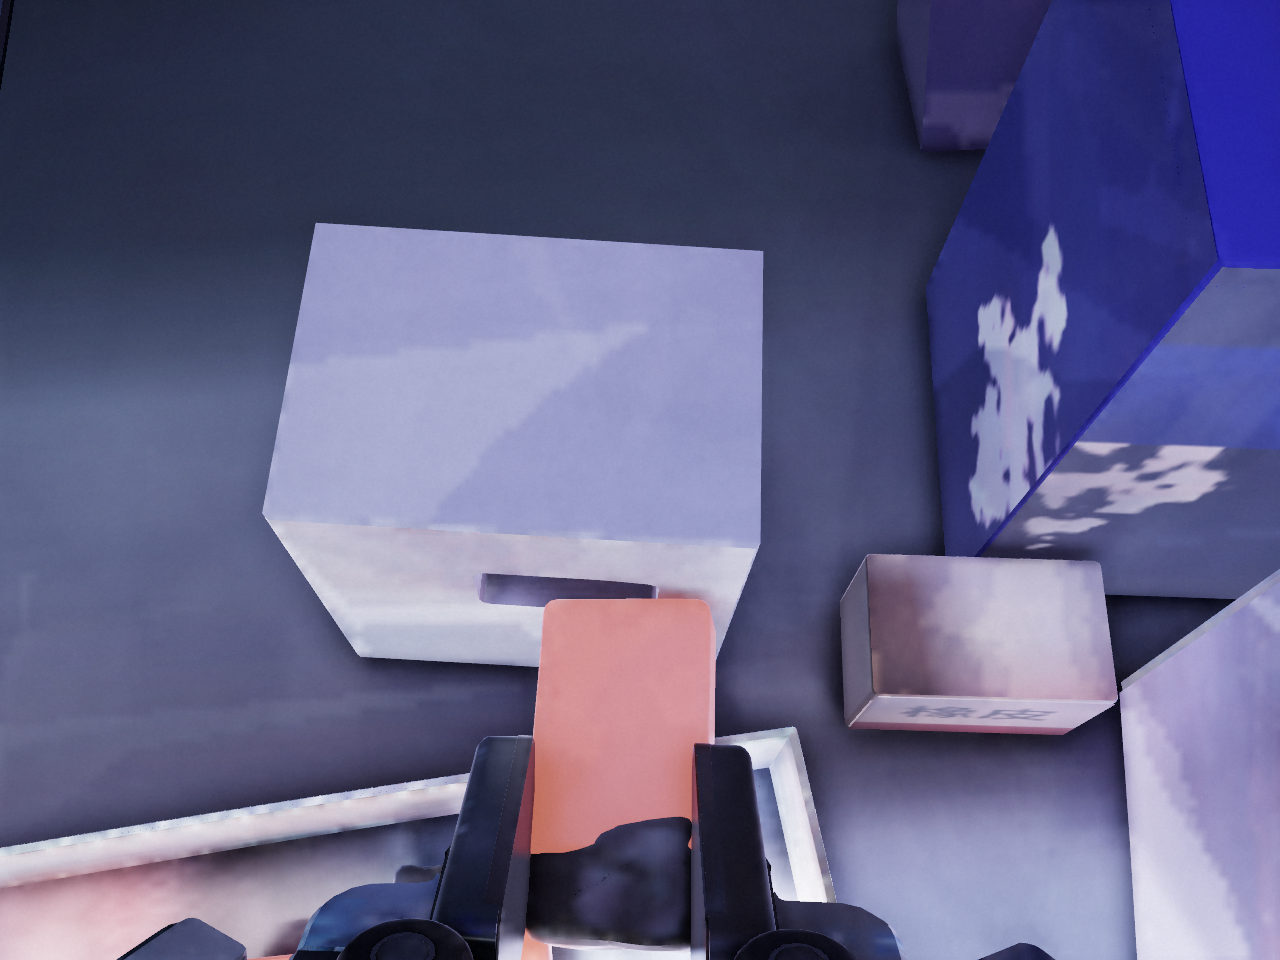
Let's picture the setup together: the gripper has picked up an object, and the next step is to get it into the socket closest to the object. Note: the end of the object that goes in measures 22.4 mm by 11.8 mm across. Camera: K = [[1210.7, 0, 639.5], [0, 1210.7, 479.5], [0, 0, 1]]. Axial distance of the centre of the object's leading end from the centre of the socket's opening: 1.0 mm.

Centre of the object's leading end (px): [631, 609]
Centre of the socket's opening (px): [566, 594]
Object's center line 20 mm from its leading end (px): [624, 755]
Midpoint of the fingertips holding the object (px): [613, 808]
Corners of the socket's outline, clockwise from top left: [471, 572], [660, 583], [654, 614], [480, 604]
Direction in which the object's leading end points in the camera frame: [0.04, -0.89, 0.45]
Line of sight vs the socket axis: 72.4°
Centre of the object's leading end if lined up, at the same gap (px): [566, 601]
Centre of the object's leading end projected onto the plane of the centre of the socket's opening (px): [631, 602]
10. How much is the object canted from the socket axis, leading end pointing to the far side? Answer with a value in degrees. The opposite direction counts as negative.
+3.5
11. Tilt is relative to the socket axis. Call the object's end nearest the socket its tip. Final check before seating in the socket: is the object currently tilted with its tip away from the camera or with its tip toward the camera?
It is tilted with its tip 3.5° away from the camera.
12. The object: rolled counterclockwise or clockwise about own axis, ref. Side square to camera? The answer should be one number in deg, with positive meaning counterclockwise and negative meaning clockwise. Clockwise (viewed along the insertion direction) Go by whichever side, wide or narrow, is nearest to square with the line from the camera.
+9.4
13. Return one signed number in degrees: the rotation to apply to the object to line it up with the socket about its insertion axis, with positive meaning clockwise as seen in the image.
10.5
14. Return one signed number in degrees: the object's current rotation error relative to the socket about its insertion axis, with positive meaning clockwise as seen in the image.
-10.5
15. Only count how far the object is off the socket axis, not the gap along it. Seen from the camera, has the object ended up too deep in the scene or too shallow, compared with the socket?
Too deep
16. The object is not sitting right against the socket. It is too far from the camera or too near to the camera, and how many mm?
Too far from the camera, by 1.9 mm.
